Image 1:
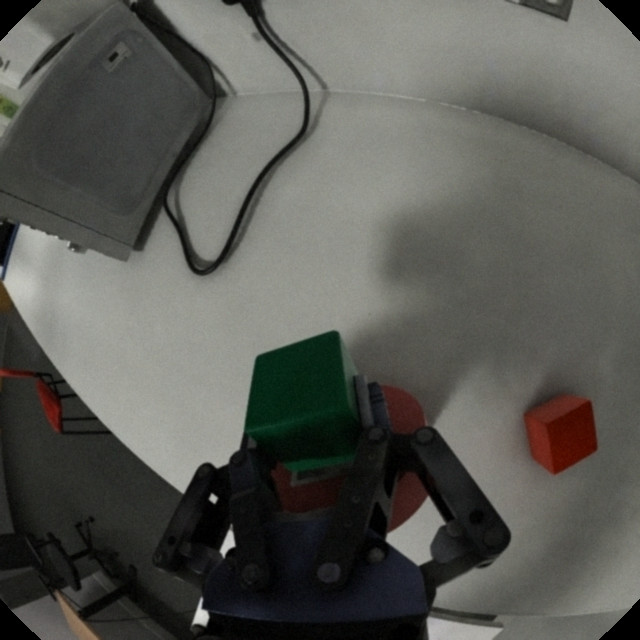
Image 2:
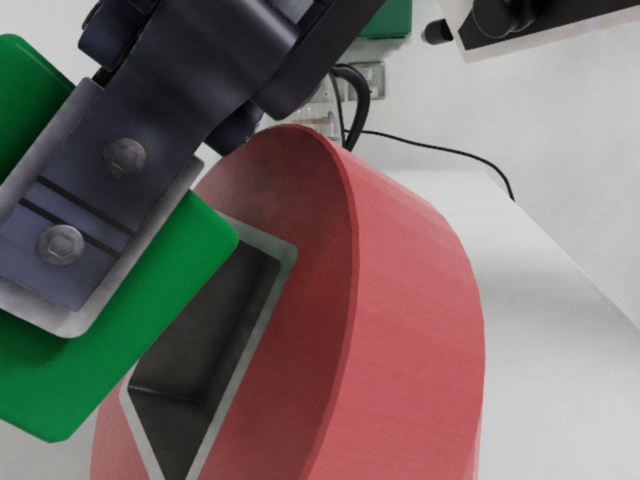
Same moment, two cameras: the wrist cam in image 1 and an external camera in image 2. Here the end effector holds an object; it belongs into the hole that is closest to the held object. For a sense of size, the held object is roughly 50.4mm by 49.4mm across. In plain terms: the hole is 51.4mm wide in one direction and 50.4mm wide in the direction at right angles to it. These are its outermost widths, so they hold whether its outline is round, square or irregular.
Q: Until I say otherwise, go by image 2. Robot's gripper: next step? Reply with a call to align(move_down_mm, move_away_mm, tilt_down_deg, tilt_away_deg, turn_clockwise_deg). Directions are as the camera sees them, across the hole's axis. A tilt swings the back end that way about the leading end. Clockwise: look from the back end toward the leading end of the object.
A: align(3.7, -1.0, 18, 0, -2)
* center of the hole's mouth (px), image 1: (336, 440)
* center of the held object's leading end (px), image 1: (329, 428)
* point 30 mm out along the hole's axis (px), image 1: (315, 406)
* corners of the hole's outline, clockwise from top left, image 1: (305, 425), (370, 403), (378, 458), (296, 480)
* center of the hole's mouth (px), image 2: (191, 335)
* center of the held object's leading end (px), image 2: (140, 303)
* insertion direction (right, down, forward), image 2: [0.76, 0.36, 0.55]
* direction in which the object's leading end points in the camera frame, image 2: [0.63, 0.63, 0.45]
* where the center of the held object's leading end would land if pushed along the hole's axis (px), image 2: (194, 320)
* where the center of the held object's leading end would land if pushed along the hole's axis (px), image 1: (339, 443)

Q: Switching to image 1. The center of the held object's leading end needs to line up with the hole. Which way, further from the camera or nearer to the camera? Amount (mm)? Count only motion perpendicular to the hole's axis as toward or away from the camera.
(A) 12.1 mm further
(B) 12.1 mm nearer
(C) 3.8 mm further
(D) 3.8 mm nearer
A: C
